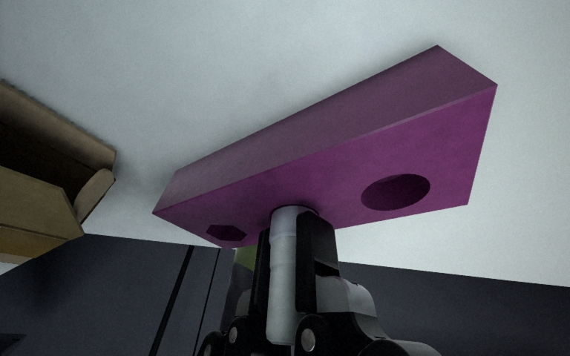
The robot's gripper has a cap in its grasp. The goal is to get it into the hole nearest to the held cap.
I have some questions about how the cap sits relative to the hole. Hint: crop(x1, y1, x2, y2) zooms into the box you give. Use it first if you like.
crop(190, 106, 440, 356)
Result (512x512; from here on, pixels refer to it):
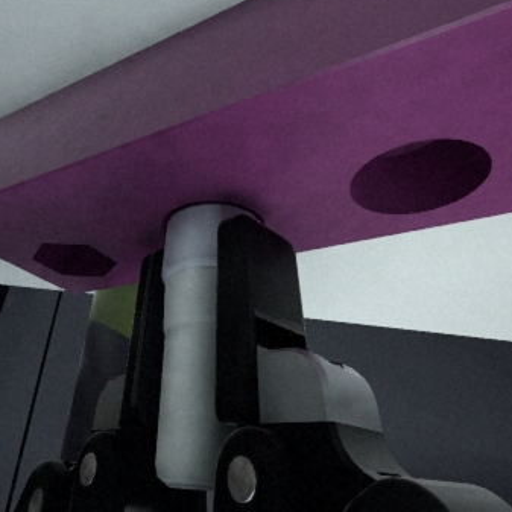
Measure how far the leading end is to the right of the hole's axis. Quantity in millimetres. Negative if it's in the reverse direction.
0.5
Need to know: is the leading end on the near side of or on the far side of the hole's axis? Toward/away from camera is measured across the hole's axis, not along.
Near side
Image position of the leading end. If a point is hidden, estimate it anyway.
x=214, y=229
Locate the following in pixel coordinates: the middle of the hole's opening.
x=213, y=228
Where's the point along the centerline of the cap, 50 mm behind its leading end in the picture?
x=207, y=477
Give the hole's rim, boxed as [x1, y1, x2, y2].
[161, 200, 265, 252]
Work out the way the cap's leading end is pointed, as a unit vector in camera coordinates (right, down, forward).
[0.06, -0.76, 0.65]
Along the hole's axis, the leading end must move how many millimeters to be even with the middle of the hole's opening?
2.5 mm
